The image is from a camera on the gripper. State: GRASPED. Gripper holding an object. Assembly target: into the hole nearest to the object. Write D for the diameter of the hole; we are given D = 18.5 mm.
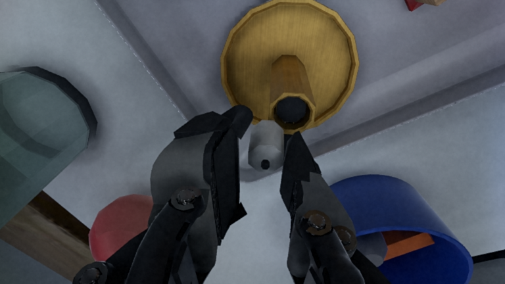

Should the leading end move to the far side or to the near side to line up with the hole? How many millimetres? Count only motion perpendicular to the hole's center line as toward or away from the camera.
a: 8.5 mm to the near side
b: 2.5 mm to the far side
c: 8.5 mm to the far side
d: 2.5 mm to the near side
a

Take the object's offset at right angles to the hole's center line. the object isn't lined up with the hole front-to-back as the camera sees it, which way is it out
back, away from the camera

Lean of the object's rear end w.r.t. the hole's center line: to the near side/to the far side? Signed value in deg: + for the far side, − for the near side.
4.9

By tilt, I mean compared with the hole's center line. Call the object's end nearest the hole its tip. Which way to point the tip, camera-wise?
Away from the camera.

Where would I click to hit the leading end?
(267, 131)

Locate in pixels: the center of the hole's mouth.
(291, 114)

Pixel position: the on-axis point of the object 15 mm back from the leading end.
(266, 149)

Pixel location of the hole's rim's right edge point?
(311, 114)

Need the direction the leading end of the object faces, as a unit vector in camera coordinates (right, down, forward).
[0.08, -0.60, 0.79]

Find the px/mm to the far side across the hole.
1.8

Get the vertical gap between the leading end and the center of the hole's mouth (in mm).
1.6

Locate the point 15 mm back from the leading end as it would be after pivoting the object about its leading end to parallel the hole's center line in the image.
(266, 147)

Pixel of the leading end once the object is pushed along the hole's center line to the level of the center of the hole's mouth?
(267, 130)
